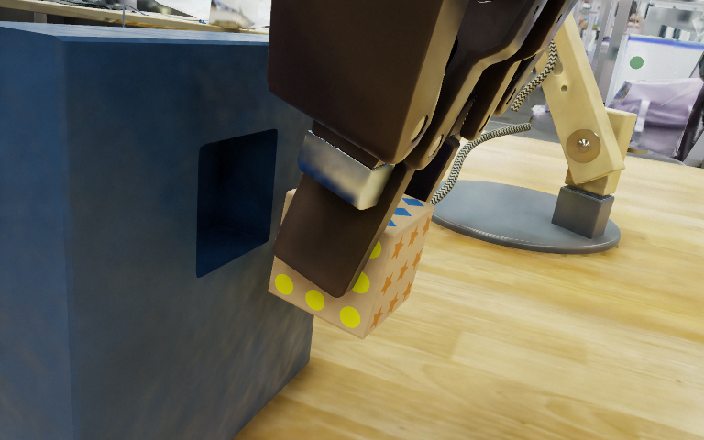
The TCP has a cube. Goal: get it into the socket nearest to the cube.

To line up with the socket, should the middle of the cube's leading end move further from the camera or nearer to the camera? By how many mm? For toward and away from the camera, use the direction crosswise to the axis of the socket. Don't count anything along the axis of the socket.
nearer, 21.9 mm
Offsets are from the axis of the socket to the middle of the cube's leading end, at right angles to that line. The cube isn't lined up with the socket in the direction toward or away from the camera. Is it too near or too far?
Too far
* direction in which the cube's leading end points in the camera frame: [-0.85, -0.37, 0.36]
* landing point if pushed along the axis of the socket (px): (276, 219)
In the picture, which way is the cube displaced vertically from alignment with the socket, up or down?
Down
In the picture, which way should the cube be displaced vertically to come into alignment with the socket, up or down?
Up
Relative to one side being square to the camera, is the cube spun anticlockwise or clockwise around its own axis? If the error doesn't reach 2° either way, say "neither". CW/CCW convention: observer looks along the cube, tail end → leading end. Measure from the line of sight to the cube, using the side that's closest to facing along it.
anticlockwise
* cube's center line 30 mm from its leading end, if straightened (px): (405, 254)
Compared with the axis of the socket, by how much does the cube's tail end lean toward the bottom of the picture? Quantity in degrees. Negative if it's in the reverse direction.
8
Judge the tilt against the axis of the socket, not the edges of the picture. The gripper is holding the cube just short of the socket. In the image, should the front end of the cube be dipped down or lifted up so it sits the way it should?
down
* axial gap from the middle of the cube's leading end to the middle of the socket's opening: 8.9 mm
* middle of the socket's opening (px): (239, 199)
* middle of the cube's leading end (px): (304, 226)
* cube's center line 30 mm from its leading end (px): (400, 270)
